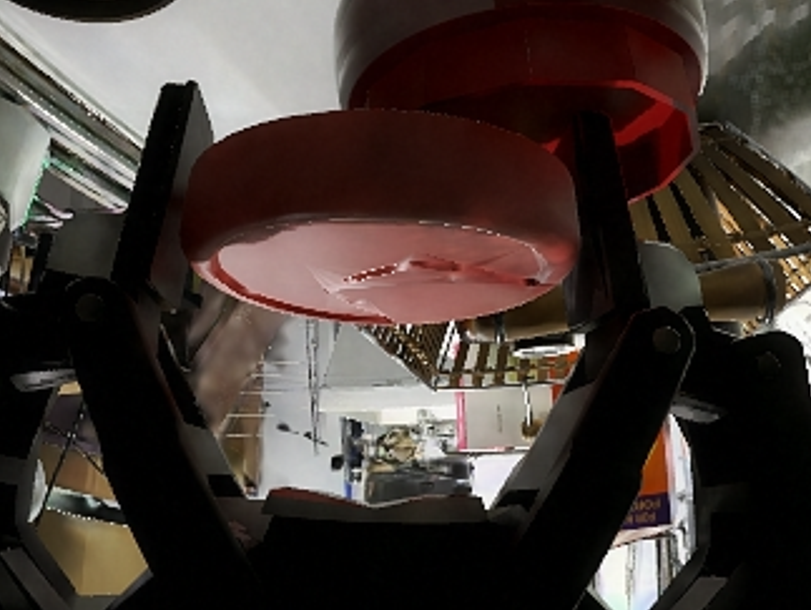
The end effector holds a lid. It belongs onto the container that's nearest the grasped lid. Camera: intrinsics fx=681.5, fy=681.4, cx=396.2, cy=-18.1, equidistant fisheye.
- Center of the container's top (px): (532, 171)
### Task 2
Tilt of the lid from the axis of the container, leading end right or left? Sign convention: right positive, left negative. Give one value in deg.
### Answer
0
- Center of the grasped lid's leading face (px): (380, 207)
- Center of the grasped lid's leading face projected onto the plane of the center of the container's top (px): (381, 185)
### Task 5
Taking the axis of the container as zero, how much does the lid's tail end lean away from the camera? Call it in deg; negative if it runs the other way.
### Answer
-1
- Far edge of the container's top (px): (521, 230)
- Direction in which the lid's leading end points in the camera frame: [0.01, -0.74, 0.67]
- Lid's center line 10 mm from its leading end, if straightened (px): (379, 262)
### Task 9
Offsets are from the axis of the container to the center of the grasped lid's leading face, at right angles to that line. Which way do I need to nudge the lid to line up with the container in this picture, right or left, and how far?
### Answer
Right, 26 mm
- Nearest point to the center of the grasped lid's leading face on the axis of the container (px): (535, 193)
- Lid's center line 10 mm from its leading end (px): (379, 261)
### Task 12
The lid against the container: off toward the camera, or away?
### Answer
away
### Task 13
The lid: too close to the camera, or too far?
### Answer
Too far
